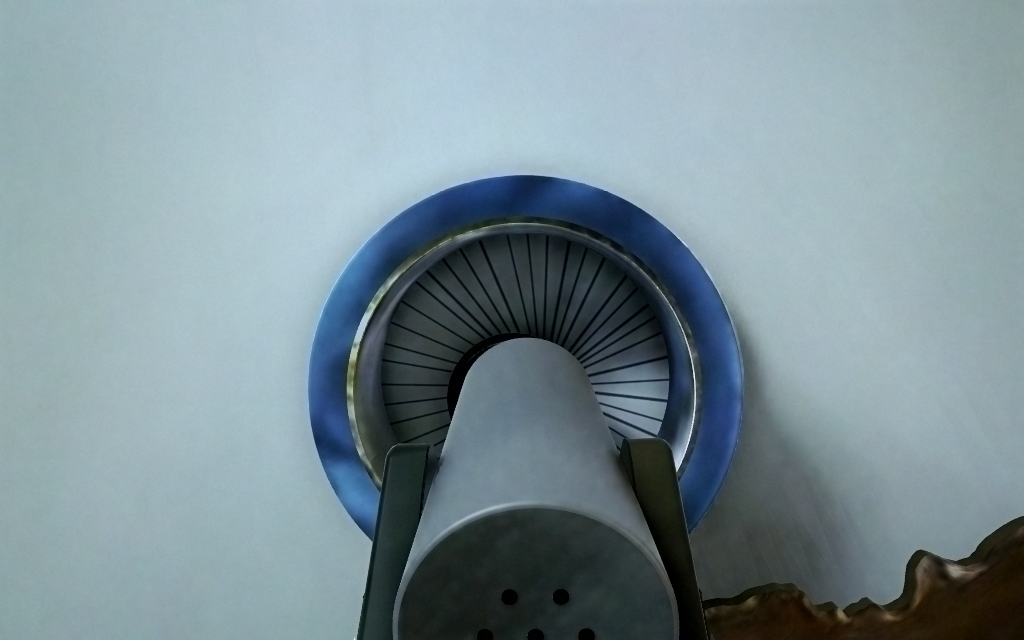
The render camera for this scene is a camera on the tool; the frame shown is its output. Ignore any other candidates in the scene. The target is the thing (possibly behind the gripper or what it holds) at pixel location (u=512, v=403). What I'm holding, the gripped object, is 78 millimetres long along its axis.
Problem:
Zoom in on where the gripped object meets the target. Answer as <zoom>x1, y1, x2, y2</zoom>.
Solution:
<zoom>270, 180, 730, 640</zoom>
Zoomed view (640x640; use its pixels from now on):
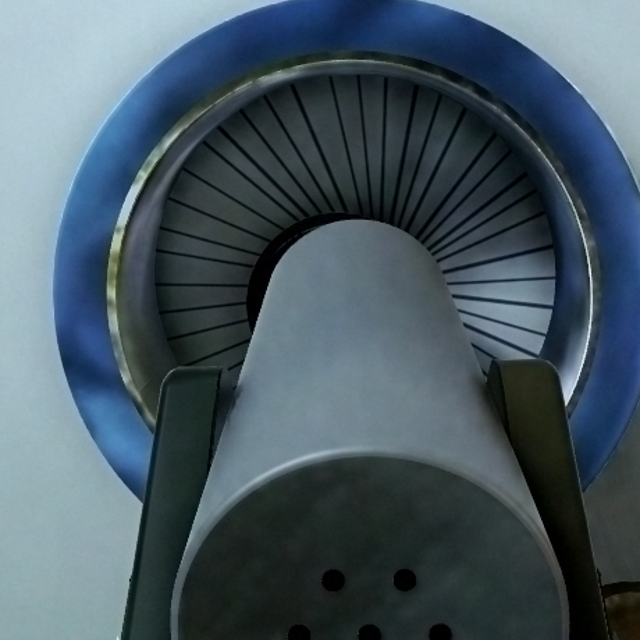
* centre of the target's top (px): x=336, y=311
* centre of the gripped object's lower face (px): x=357, y=309
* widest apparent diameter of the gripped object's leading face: 185 px
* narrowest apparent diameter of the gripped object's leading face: 175 px
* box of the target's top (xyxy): [253, 227, 421, 394]
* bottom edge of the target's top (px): x=336, y=396
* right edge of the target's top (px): x=423, y=312

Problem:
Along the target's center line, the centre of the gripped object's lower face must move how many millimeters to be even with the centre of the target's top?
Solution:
Unclear from nearly end-on: roughly 0 to 15 mm. A side view would settle it.
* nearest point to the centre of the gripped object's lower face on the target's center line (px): x=336, y=315
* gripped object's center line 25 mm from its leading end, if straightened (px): x=356, y=344
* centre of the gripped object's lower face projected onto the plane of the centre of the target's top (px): x=357, y=305

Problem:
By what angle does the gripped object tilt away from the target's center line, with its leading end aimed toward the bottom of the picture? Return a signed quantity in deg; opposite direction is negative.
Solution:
-7.6

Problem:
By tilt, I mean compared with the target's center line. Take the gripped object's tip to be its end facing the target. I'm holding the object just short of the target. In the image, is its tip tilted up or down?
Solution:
Up

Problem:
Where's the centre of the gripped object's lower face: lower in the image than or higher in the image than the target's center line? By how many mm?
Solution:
higher, 1 mm

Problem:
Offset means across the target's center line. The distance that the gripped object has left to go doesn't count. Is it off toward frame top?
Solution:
Yes

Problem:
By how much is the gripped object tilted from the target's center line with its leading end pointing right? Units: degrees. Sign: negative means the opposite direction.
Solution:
-1.0
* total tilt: 7.7°
